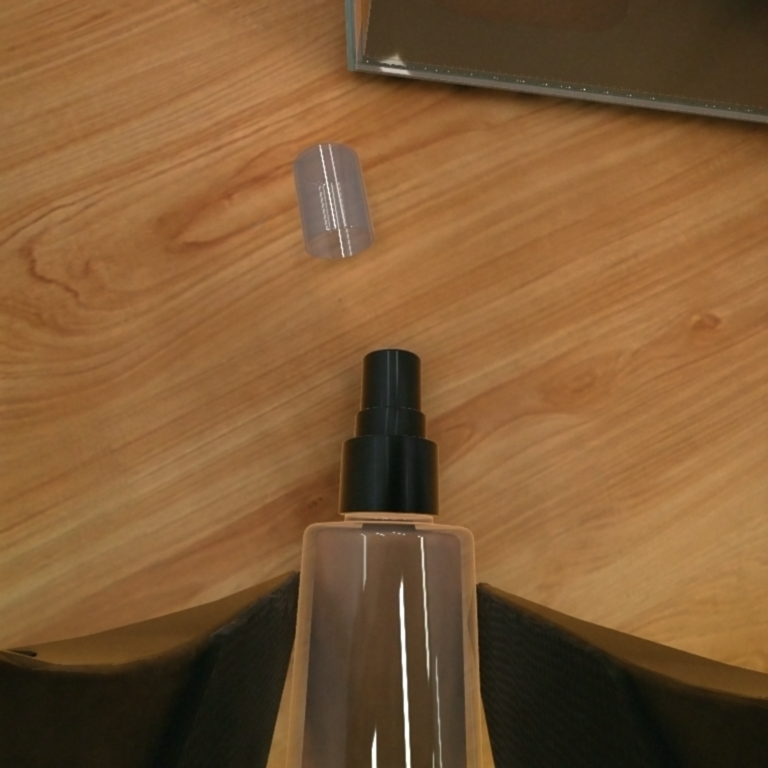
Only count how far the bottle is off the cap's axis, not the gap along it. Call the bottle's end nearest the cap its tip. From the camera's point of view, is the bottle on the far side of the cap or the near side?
The near side

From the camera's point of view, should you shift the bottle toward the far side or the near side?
The far side

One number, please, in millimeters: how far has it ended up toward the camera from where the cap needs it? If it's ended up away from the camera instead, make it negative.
+7.0 mm

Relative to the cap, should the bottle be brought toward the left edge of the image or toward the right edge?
It should be brought toward the left edge.

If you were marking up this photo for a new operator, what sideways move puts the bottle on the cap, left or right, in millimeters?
Left, 8.1 mm

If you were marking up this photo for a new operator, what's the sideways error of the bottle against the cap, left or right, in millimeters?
Right, 8.1 mm

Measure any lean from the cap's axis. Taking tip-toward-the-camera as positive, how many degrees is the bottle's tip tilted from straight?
-13 degrees

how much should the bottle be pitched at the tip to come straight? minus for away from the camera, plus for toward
+13°

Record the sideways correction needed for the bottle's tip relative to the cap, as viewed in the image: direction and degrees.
Left, 11°

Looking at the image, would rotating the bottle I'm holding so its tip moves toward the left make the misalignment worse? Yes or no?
No
